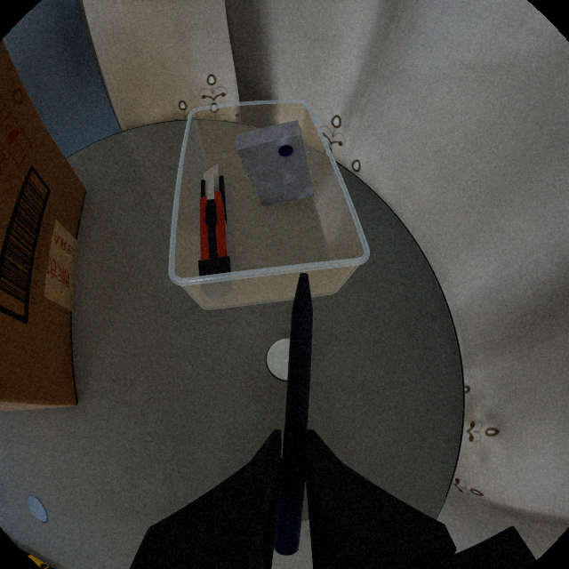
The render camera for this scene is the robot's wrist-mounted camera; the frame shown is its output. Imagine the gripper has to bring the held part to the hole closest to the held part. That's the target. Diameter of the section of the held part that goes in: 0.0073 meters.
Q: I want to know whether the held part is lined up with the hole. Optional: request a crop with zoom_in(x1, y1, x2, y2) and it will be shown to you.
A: zoom_in(190, 60, 490, 360)
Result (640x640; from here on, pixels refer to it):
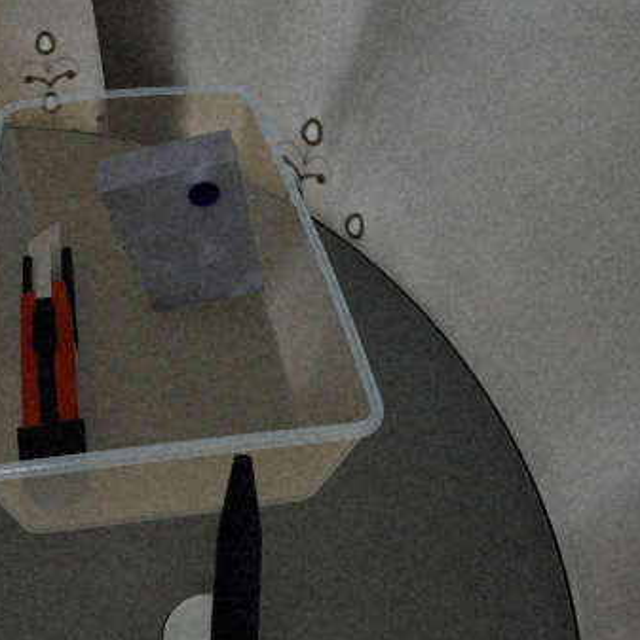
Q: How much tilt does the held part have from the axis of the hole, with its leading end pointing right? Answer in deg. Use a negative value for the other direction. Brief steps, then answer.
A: Leading end at [243, 453]
30 mm back along its center line: [237, 587]
If it were straight, that would be at [260, 586]
The difference has a component of 23.2 px left
At about 4.88 px/mm, that's 23.2 / 4.88 = 4.8 mm
Its rear end leans asin(4.8 / 30) = 9° that way, so its leading end points right
=> 9
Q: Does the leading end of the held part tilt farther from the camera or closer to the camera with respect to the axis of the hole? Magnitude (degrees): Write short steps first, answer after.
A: If it were straight, the held part would be seen about 66° from end-on
It's seen about 66° from end-on
Its rear end leans 66 - 66 = 0°
=> 0°
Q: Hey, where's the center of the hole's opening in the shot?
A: [204, 194]
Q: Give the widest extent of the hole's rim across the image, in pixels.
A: 29
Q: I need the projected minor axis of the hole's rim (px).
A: 21
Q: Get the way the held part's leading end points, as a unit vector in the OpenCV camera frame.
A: [0.06, -0.93, 0.36]
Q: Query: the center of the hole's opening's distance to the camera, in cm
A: 17.7 cm
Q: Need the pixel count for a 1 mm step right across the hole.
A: 3.2
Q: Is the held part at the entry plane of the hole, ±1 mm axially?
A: No
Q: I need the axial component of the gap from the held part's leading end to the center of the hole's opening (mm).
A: 88.6
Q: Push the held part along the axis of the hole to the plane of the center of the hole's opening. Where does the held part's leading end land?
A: [204, 198]
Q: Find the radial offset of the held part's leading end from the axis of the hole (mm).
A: 1.6
